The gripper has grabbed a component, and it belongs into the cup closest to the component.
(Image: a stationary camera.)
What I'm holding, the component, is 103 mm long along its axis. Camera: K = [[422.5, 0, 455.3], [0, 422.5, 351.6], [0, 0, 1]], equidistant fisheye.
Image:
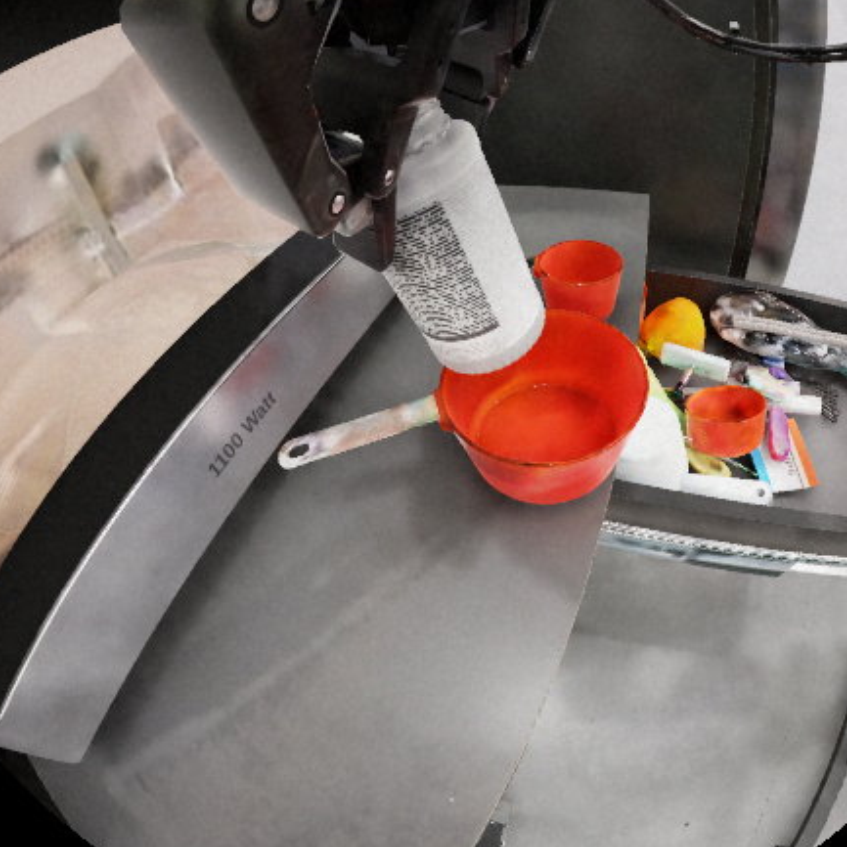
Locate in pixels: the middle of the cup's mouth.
(542, 375)
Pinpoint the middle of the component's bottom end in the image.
(489, 331)
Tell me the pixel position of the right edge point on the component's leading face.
(544, 316)
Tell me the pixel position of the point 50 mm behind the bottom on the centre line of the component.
(445, 243)
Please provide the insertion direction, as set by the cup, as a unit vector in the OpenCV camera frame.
[0.17, 0.72, 0.67]
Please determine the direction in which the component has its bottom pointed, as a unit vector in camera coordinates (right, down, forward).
[0.39, 0.63, 0.67]
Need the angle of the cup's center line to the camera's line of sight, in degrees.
42.9 degrees
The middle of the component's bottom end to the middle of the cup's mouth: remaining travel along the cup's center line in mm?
13.4 mm
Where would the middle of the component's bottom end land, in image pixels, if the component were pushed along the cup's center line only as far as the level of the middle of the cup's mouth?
(493, 352)
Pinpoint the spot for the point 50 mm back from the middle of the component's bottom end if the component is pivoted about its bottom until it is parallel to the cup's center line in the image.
(473, 232)
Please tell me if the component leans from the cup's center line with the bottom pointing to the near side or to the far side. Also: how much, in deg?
far side, 3.8 degrees
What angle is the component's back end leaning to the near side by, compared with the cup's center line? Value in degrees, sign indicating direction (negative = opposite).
3.8
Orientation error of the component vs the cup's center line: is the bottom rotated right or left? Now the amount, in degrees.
right, 12.8 degrees
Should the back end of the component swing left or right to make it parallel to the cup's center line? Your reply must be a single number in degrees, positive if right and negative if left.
12.8
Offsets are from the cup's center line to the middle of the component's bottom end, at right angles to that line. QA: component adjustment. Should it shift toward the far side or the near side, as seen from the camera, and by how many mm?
Near side, 17.7 mm
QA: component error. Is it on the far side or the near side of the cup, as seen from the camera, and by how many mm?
Far side, 17.7 mm
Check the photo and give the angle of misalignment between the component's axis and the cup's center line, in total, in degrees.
13.3 degrees
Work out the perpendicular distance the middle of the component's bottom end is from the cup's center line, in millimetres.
27.8 mm
